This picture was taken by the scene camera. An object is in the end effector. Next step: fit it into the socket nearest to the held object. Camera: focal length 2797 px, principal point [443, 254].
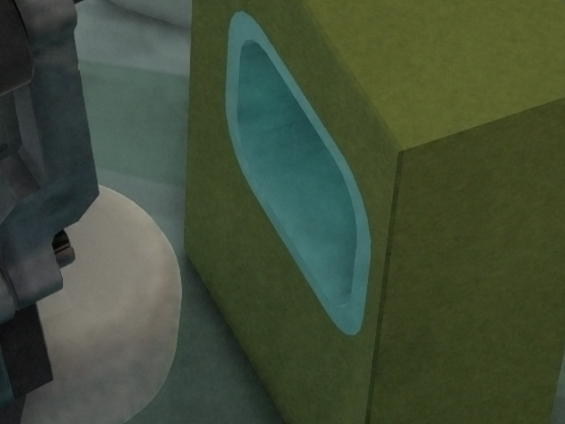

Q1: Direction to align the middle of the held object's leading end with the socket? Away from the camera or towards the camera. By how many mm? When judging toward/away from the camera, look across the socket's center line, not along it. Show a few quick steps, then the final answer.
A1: Leading end at [164, 268], socket at [294, 173]
Gap along the axis ≈ 33.3 mm
Pushed straight in, it lands at [365, 200]
Its miss has a component of 58.7 px towards the camera
Scale that way ≈ 2.12 px/mm
Offset = 58.7 / 2.12 = 27.7 mm
Answer: Away, 27.7 mm
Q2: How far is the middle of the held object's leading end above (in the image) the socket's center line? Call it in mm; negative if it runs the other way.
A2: -7.5
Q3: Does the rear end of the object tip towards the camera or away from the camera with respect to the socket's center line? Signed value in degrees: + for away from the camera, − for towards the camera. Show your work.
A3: If it were straight, the object would be seen about 74° from end-on
It's seen about 70° from end-on
Its rear end leans 74 - 70 = 4° towards the camera, so its leading end points away from the camera
Answer: -4
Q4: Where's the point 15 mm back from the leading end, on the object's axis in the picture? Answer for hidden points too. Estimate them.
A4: [72, 301]
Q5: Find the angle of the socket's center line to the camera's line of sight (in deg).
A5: 71°
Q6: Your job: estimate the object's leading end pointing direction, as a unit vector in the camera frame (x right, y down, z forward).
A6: [0.84, -0.32, 0.43]
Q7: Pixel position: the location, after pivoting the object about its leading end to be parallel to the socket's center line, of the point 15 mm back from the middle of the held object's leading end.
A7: [69, 300]
